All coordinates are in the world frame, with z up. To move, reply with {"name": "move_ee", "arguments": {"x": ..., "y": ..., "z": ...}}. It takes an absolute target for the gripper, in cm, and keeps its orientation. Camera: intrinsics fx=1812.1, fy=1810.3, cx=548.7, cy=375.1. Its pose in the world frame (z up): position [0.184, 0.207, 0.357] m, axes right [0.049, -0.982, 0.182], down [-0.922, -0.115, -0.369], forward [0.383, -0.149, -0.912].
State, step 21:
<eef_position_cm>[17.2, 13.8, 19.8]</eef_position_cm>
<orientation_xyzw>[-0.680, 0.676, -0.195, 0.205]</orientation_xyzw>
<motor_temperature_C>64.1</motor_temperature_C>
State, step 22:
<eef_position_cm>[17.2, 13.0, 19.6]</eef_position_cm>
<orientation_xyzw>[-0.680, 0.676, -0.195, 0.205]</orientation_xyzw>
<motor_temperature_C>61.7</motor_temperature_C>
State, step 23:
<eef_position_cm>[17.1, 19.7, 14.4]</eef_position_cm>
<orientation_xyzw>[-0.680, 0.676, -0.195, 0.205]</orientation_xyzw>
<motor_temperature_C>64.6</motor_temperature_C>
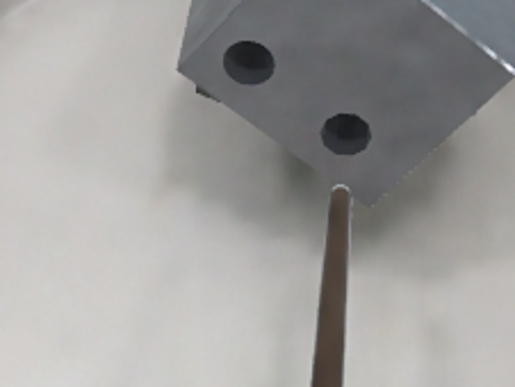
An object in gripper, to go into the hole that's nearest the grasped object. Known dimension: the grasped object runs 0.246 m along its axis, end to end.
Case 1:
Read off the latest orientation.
[-0.680, 0.676, -0.195, 0.205]

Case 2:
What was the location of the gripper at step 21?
[17.2, 13.8, 19.8]

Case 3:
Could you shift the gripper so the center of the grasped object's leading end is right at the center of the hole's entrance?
{"name": "move_ee", "arguments": {"x": 18.9, "y": 19.7, "z": 13.3}}
